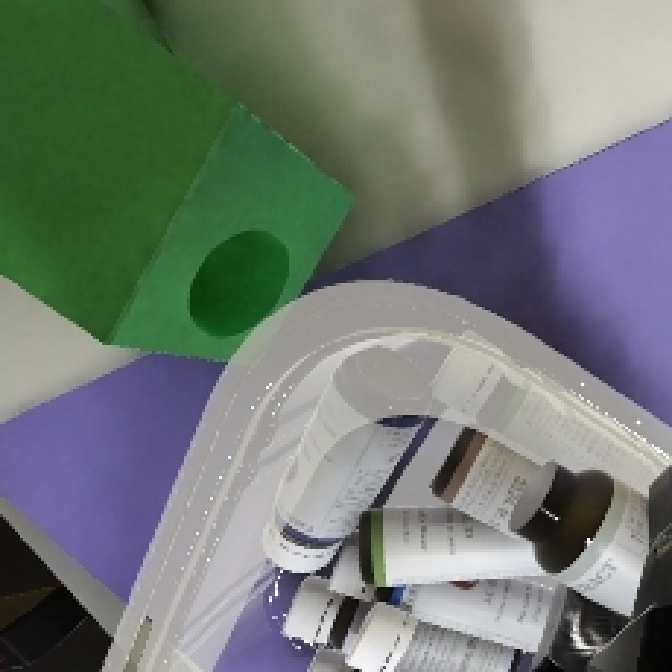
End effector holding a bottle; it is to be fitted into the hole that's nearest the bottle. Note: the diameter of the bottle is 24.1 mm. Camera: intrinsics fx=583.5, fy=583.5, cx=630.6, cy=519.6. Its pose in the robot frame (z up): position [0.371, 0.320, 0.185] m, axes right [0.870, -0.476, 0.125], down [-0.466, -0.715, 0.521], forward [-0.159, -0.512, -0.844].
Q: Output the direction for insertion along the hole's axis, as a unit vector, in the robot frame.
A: [-0.42, 0.84, -0.33]
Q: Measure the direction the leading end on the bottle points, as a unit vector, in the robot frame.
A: [-0.37, 0.93, 0.01]
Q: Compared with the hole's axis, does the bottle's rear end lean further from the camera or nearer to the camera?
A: Further
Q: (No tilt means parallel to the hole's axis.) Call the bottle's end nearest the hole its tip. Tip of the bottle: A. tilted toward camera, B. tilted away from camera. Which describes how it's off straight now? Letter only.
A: A
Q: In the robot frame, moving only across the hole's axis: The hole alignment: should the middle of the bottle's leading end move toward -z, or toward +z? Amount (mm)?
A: -z, 12.0 mm
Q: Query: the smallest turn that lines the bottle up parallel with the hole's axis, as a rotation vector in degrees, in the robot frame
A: [-18, -7, 5]
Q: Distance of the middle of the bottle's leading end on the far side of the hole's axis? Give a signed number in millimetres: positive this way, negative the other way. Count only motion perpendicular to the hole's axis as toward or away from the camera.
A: -13.6
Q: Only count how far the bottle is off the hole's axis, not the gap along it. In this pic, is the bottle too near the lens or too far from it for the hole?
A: Too near
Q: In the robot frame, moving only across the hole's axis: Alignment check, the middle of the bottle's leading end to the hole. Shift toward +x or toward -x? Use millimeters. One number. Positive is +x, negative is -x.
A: -2.5
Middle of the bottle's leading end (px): [532, 495]
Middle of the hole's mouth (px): [242, 285]
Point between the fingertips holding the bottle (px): [648, 548]
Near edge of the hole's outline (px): [205, 258]
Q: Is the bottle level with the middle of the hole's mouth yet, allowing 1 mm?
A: No
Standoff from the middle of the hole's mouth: 73.8 mm
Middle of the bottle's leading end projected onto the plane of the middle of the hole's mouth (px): [198, 260]
